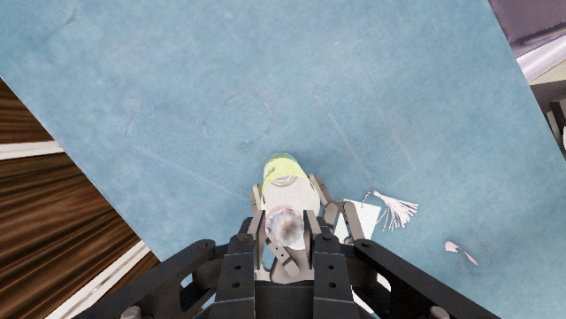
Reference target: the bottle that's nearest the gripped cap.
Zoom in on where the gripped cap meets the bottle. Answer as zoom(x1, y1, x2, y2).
zoom(230, 150, 350, 270)
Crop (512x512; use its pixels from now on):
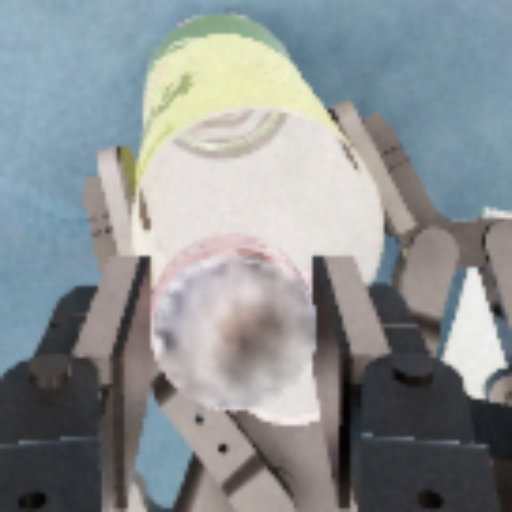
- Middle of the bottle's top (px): (292, 363)
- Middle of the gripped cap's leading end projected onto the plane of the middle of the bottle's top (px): (230, 296)
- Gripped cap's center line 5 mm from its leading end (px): (231, 324)
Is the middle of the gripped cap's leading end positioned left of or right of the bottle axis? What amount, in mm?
Left, 10 mm
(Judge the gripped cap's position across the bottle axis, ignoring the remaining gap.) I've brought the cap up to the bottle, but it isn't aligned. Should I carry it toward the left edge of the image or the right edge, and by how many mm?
The right edge, 10 mm
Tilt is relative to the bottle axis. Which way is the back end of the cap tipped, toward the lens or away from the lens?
Toward the lens
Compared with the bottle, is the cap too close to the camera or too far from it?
Too close
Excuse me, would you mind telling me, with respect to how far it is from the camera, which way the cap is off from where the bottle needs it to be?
Too near the camera
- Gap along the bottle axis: 6 mm
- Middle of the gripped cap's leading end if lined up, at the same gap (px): (295, 382)
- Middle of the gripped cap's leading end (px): (231, 312)
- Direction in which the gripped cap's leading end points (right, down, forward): [0.01, -0.08, 1.00]
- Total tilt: 5°
